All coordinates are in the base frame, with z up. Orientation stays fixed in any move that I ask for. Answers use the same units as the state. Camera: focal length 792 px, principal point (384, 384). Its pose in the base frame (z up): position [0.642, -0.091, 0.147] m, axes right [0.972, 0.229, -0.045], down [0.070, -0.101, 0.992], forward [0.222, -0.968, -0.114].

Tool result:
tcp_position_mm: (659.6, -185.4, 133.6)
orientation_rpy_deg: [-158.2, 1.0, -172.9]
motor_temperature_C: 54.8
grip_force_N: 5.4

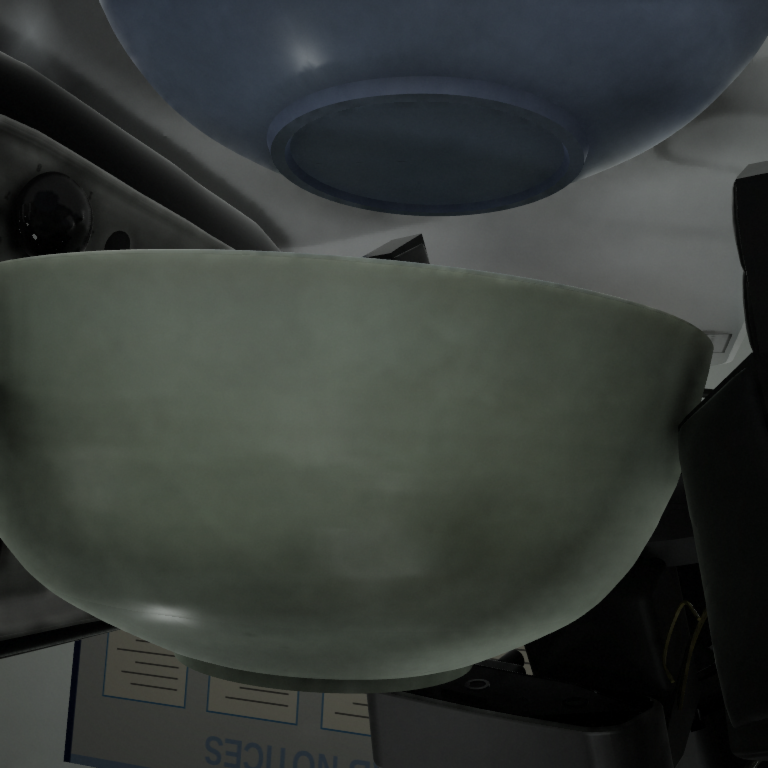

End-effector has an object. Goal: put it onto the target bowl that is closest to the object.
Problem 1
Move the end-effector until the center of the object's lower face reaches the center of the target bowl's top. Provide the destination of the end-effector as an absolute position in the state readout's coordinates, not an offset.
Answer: (669.6, -166.8, 105.4)
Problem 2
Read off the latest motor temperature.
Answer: 54.8 C
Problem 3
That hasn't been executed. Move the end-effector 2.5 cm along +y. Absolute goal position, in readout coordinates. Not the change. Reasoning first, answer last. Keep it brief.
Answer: Now at (659.6, -185.4, 133.6)
Move by (0.0, 25.0, 0.0)
x: 659.6 + 0.0 = 659.6
y: -185.4 + 25.0 = -160.4
z: 133.6 + 0.0 = 133.6
Answer: (659.6, -160.4, 133.6)
